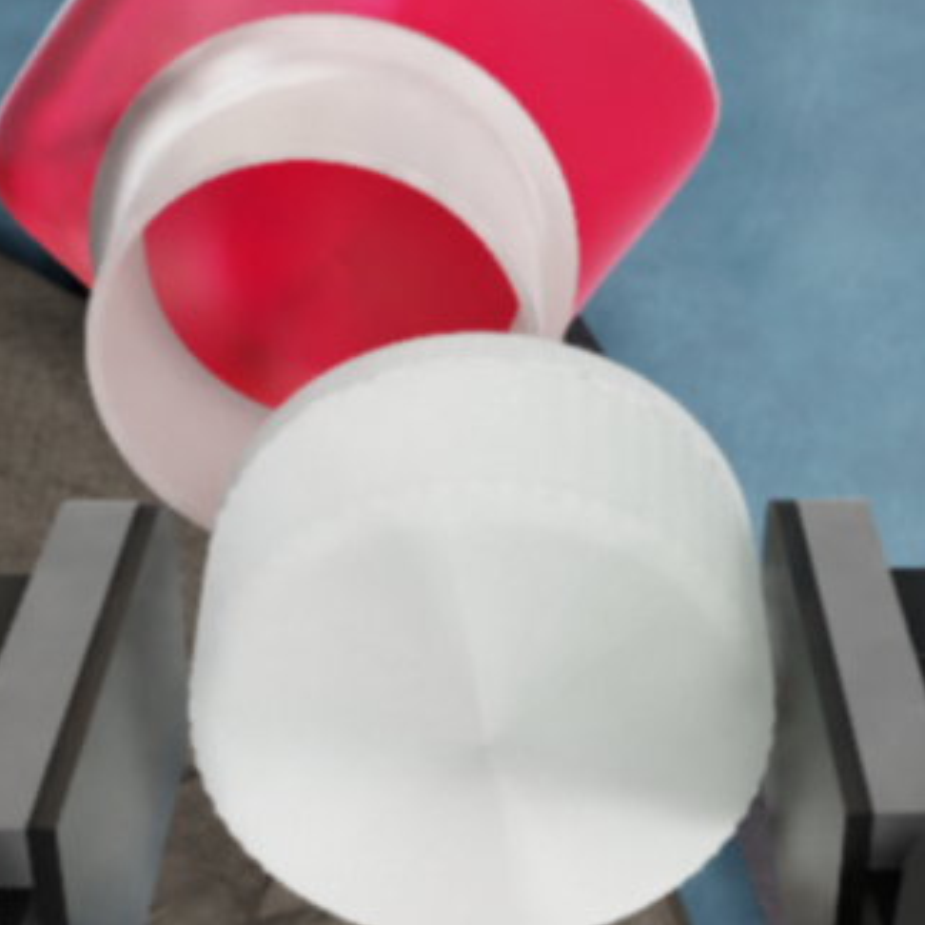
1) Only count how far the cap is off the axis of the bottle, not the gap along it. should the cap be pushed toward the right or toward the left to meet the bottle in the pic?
toward the left
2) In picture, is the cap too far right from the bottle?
Yes
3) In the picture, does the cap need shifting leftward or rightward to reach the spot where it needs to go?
It needs shifting leftward.
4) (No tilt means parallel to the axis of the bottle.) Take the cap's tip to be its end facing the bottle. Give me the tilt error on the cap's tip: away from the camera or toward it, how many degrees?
Toward the camera, 4°
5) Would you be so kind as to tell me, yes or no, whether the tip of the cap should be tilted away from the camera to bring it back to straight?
Yes
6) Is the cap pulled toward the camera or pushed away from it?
pushed
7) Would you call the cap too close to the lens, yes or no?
No
